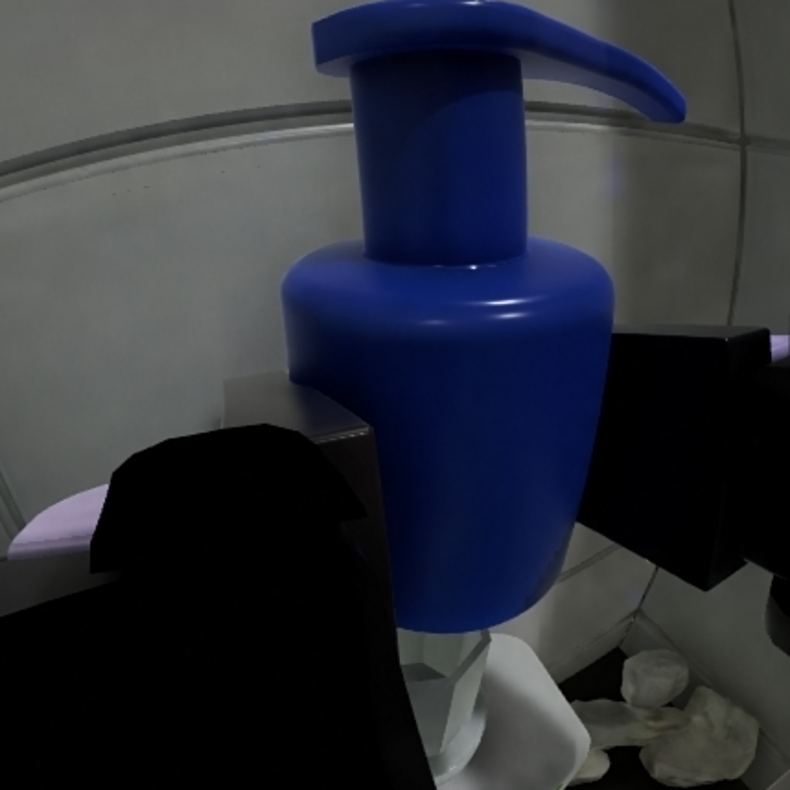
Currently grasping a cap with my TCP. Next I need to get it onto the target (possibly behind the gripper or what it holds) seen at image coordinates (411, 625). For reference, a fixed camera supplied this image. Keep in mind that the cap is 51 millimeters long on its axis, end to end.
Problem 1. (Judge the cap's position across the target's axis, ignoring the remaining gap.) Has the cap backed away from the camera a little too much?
No

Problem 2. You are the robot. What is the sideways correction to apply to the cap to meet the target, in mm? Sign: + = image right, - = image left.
-3 mm

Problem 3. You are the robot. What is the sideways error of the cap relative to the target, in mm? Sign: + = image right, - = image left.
+3 mm

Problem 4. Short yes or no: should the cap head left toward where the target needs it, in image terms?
Yes
